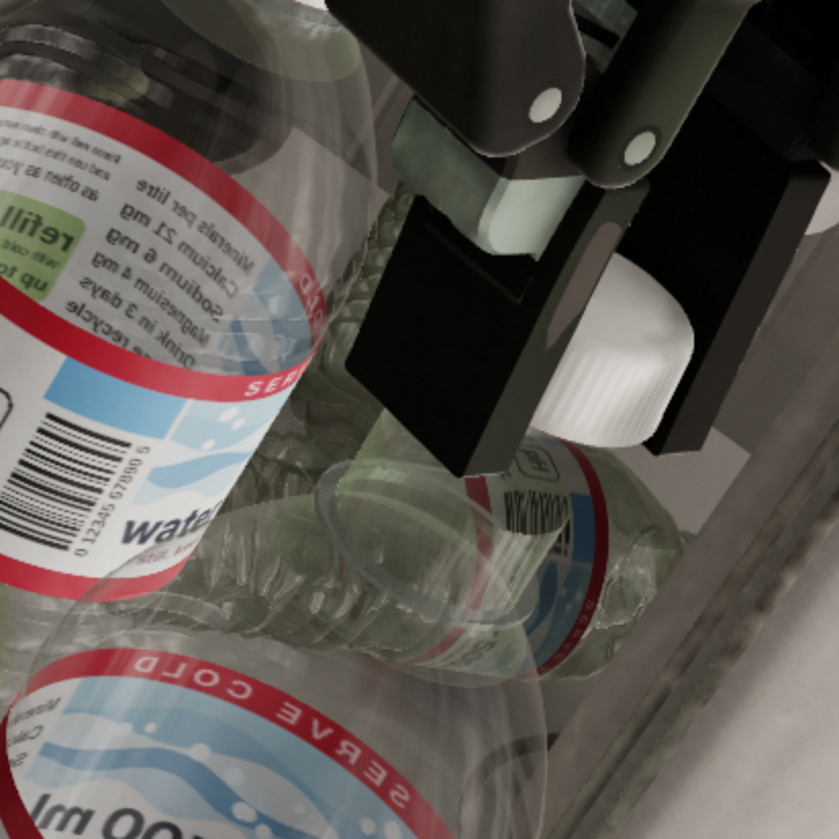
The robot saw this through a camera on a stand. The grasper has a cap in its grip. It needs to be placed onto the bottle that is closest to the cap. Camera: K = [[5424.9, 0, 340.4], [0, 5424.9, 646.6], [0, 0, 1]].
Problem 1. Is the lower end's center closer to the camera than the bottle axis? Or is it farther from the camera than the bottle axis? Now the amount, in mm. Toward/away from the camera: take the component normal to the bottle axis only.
Farther, 4 mm

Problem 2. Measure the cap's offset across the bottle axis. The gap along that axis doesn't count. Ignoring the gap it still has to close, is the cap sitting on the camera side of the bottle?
No

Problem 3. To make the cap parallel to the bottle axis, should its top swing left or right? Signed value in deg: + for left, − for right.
-5

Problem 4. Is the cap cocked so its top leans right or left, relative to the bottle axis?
Left
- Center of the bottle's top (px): (430, 538)
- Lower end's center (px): (546, 372)
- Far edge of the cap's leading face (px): (574, 328)
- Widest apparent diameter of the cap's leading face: 247 px
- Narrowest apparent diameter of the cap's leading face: 106 px
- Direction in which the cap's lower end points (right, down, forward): [-0.39, 0.78, 0.49]
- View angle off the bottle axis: 62°
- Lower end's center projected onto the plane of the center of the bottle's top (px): (447, 530)
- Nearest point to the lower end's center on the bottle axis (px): (529, 379)
